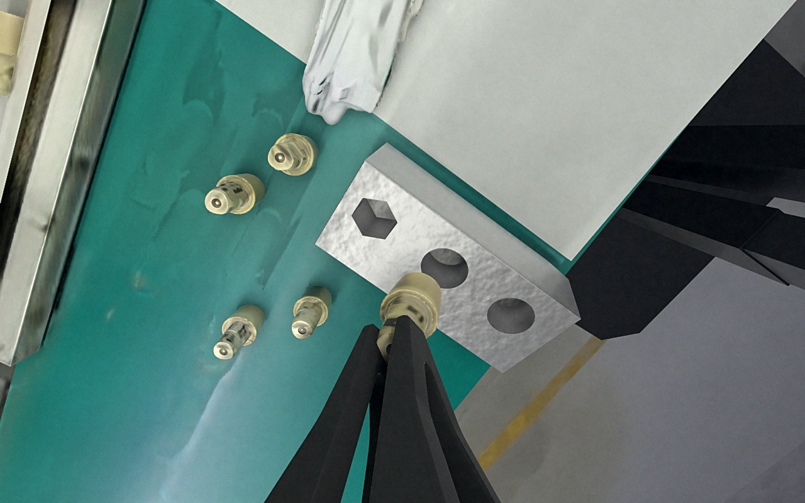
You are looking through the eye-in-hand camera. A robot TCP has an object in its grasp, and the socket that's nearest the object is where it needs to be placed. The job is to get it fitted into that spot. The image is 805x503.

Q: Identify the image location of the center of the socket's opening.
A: (444, 269)

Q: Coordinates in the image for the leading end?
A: (418, 293)

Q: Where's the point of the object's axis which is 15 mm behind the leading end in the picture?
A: (410, 310)

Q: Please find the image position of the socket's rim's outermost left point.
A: (421, 262)

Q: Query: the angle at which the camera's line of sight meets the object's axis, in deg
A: 30 deg

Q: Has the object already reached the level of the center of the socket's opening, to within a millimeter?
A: no

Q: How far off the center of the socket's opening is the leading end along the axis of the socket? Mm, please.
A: 33 mm

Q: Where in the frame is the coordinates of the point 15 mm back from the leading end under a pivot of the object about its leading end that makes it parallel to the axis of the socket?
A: (411, 315)

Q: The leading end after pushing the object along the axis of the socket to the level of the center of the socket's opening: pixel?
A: (431, 255)

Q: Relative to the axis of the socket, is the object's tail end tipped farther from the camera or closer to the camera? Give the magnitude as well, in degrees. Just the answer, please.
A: closer, 8 deg

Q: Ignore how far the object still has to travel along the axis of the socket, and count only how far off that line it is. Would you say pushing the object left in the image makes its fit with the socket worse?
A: Yes

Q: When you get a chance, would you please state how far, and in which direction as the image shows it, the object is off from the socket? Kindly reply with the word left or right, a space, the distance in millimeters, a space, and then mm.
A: left 8 mm

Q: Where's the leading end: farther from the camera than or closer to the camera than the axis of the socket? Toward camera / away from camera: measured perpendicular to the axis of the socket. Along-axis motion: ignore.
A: closer

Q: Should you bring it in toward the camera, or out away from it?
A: Out away from it

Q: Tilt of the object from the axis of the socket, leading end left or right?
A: right
